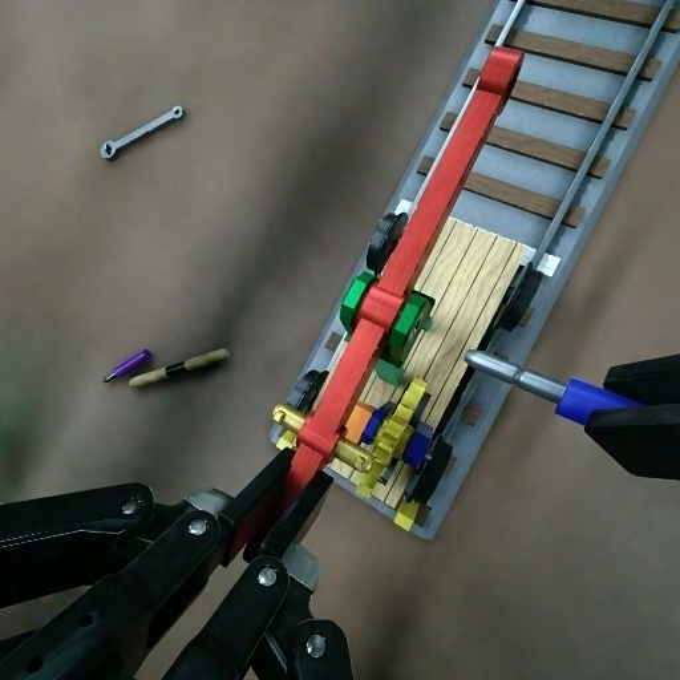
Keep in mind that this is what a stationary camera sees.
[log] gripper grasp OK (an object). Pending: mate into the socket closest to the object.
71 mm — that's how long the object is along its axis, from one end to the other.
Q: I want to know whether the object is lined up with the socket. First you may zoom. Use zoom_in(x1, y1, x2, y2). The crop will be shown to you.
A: zoom_in(390, 260, 580, 450)
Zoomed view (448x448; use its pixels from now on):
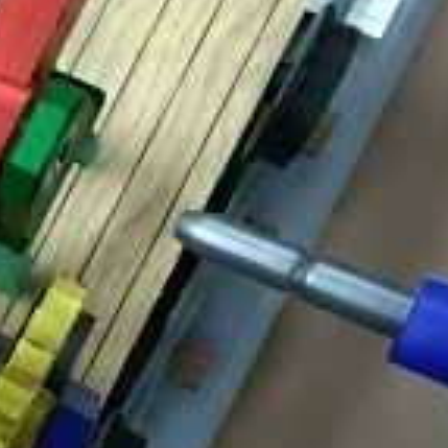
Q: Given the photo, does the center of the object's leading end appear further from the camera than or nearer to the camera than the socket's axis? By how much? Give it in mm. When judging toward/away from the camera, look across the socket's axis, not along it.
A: Unclear from this view: probably between 12.0 mm nearer and 7.0 mm further. I'd look again from closer, or from another side.
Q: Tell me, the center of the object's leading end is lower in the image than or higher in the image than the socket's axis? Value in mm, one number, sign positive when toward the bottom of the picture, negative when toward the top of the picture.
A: 1.2
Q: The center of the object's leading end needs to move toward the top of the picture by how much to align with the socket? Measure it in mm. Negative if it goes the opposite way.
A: 1.2
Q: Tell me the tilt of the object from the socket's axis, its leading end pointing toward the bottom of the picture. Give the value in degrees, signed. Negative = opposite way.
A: 3
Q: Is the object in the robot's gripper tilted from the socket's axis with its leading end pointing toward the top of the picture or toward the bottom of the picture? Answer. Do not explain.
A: Down
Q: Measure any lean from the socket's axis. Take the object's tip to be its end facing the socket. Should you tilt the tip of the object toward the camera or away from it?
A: toward
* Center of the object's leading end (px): (179, 223)
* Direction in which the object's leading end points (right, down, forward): [-0.79, -0.37, 0.49]
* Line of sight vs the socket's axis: 84 degrees
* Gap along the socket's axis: 20.2 mm
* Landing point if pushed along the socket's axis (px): (57, 165)
